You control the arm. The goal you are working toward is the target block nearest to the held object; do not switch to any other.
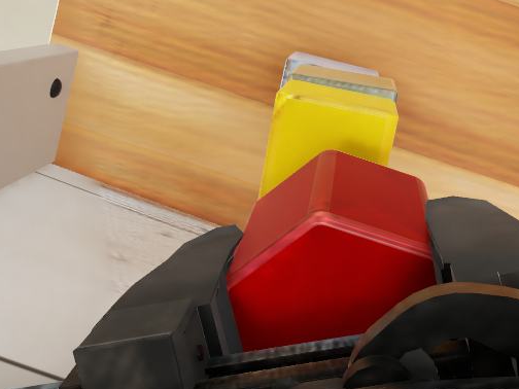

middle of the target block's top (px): x=325, y=164
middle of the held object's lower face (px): x=345, y=240
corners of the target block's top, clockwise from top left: x=277, y=90, x=398, y=114, x=371, y=235, x=256, y=211
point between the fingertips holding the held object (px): x=344, y=271
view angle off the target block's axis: 13.1 deg
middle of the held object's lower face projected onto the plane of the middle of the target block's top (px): x=348, y=217

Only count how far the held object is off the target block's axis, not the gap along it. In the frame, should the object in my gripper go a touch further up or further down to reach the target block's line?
up

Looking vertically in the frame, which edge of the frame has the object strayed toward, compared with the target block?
The bottom edge

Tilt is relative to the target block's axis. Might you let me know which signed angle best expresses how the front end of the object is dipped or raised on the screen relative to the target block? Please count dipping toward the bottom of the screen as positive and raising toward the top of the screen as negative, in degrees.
-3.4°

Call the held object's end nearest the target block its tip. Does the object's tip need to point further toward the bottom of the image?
Yes

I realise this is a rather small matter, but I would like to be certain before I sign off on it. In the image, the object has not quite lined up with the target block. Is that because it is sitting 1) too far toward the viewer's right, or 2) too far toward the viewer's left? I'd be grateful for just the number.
1

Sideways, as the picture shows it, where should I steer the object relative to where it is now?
Further left
